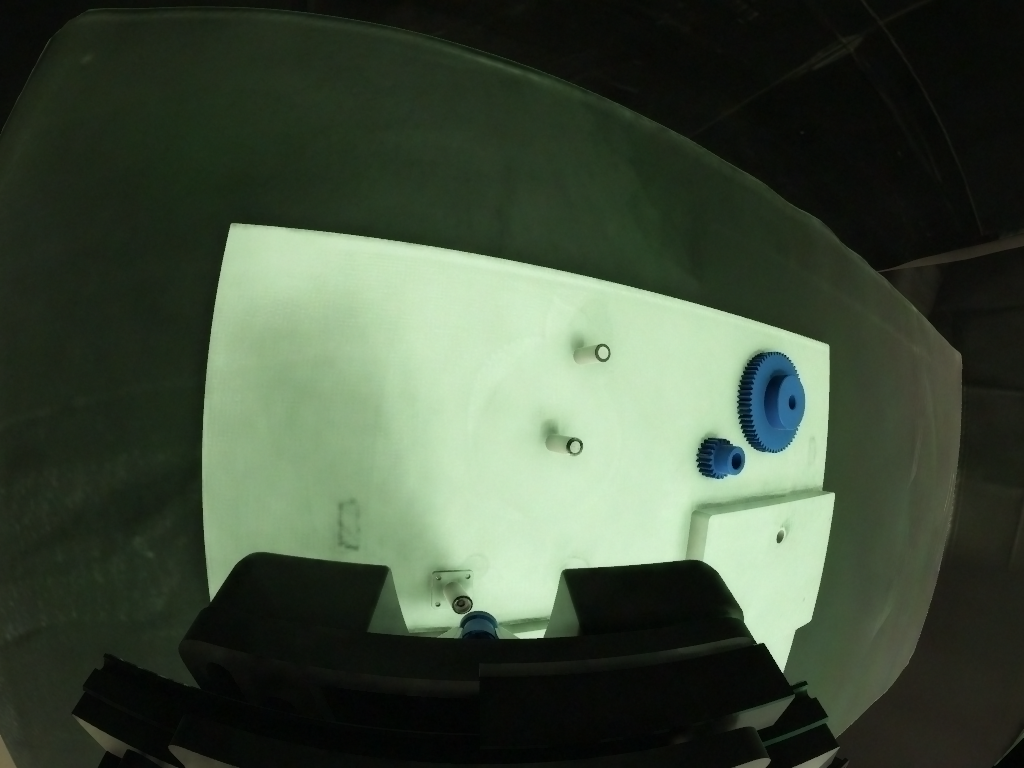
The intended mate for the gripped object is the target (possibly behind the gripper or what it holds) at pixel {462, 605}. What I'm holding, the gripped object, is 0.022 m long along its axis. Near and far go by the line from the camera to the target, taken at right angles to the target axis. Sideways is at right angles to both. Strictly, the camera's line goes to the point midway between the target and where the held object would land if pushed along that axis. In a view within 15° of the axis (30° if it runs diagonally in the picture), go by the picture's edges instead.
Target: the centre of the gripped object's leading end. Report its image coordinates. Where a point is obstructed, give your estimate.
[478, 626]
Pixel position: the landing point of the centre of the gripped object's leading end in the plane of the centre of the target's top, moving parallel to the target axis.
[471, 615]
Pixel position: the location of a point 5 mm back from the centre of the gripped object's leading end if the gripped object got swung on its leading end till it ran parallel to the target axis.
[483, 632]
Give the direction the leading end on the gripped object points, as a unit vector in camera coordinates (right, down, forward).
[-0.06, 0.05, 1.00]
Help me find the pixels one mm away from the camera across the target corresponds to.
2.2
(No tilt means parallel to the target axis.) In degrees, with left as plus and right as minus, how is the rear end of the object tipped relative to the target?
+16°
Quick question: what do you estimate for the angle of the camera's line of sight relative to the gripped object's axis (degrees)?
29 degrees
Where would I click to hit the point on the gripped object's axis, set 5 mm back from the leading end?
[478, 632]
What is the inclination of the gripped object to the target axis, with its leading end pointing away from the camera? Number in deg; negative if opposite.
10
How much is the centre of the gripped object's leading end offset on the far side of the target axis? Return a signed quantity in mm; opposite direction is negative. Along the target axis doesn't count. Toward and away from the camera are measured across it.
5.9
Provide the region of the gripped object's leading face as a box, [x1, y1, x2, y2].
[459, 610, 498, 642]
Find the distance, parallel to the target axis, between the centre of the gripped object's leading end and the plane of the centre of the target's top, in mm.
9.7 mm
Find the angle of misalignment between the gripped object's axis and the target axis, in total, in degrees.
18 degrees
